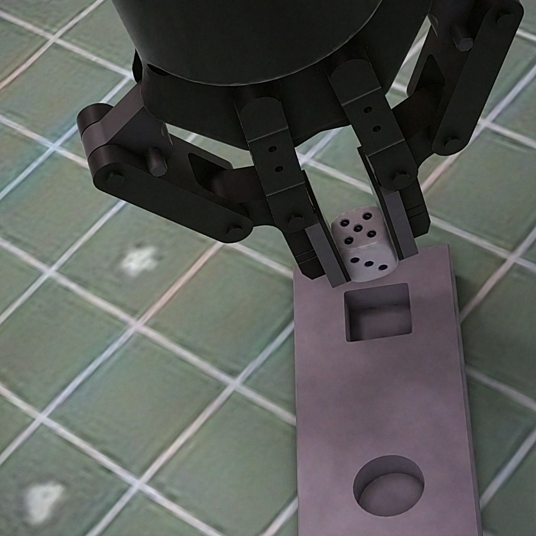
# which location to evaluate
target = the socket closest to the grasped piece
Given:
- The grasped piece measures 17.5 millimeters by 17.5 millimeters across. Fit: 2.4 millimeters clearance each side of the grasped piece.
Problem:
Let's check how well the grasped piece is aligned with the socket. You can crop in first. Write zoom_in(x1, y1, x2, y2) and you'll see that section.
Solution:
zoom_in(280, 180, 460, 360)
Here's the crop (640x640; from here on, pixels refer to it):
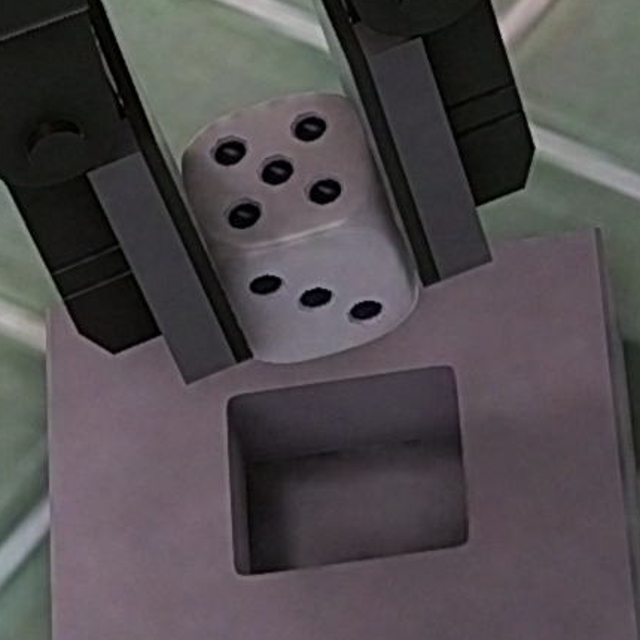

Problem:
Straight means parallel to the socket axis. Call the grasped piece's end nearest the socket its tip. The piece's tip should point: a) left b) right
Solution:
a

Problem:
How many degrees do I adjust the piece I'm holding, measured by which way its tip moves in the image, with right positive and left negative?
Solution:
-4.8°

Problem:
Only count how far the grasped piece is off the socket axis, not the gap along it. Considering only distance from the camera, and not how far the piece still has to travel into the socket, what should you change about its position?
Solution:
Move it closer to the camera

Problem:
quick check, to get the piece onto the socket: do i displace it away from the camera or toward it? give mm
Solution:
toward the camera, 3.7 mm

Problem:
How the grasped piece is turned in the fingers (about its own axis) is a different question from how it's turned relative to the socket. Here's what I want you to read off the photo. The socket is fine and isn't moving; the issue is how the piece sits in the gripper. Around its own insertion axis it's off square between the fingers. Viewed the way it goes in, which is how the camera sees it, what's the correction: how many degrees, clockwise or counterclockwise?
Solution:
7.1 degrees counterclockwise

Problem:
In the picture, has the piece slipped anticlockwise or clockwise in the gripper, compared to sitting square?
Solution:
clockwise

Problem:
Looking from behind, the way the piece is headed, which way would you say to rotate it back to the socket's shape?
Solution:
Clockwise.

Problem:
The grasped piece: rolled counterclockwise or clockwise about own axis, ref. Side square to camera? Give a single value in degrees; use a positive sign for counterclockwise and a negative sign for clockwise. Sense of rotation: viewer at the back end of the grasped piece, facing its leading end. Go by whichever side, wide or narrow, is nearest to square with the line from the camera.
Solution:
-7.0

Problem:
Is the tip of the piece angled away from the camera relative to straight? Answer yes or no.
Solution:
yes

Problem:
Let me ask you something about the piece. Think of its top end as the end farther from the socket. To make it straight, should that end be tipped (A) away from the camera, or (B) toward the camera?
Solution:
A
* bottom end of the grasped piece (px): x=322, y=284
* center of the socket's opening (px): x=345, y=469
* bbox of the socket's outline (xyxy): [225, 363, 470, 578]
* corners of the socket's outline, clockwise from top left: x=225, y=395, x=455, y=363, x=470, y=545, x=234, y=578
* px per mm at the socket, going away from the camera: 8.1
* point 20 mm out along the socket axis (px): x=310, y=335
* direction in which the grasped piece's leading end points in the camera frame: [0.29, 0.58, 0.76]

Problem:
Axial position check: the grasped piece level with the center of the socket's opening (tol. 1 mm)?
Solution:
no
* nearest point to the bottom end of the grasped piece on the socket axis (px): x=306, y=319
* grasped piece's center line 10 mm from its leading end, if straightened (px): x=304, y=213
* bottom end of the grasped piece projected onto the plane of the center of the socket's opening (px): x=361, y=434
